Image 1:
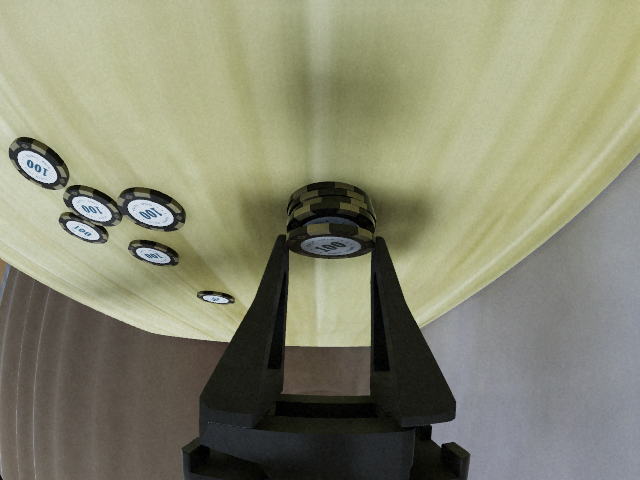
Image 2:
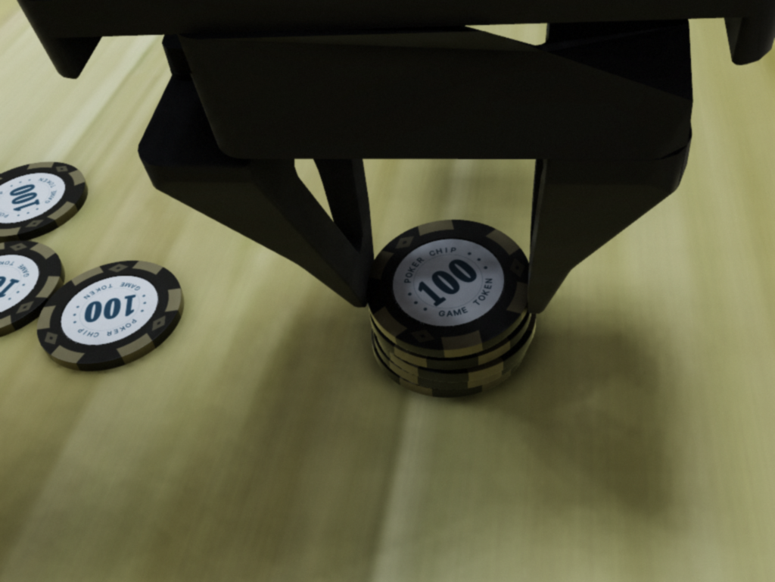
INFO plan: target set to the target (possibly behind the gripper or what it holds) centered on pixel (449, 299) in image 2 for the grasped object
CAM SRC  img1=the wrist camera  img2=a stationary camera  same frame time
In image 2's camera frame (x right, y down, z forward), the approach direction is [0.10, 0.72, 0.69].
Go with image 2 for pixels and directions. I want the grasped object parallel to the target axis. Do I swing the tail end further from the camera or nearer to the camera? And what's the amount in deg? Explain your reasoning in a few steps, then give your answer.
Leading end at x=448, y=289
10 mm back along its center line: x=445, y=262
If it were straight, that would be at x=446, y=258
The difference has a component of 3.8 px nearer to the camera
At about 2.85 px/mm, that's 3.8 / 2.85 = 1.3 mm
Its tail end leans asin(1.3 / 10) = 7° that way, so its leading end points further from the camera
Answer: Further, 7°

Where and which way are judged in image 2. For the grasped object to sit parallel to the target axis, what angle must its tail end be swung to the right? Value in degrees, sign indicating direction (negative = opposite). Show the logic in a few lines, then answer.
Leading end at x=448, y=289
10 mm back along its center line: x=445, y=262
If it were straight, that would be at x=446, y=258
The difference has a component of 1.6 px to the left
At about 4.26 px/mm, that's 1.6 / 4.26 = 0.4 mm
Its tail end leans asin(0.4 / 10) = 2° that way, so its leading end points to the right
Answer: 2

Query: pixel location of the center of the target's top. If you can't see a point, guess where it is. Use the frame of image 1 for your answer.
x=330, y=232

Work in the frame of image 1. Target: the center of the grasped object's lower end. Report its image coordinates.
x=330, y=240

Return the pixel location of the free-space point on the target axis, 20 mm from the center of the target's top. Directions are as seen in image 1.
x=330, y=274

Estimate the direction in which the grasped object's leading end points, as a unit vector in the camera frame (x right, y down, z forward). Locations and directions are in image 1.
[0.03, -0.94, 0.33]

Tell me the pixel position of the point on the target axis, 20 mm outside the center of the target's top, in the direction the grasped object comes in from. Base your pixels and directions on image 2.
x=445, y=237

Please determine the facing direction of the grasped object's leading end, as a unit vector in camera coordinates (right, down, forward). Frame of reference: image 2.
[0.13, 0.61, 0.78]

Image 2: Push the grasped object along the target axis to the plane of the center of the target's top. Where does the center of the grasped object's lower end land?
x=449, y=299

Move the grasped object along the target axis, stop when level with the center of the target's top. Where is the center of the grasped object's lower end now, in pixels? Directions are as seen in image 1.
x=330, y=232
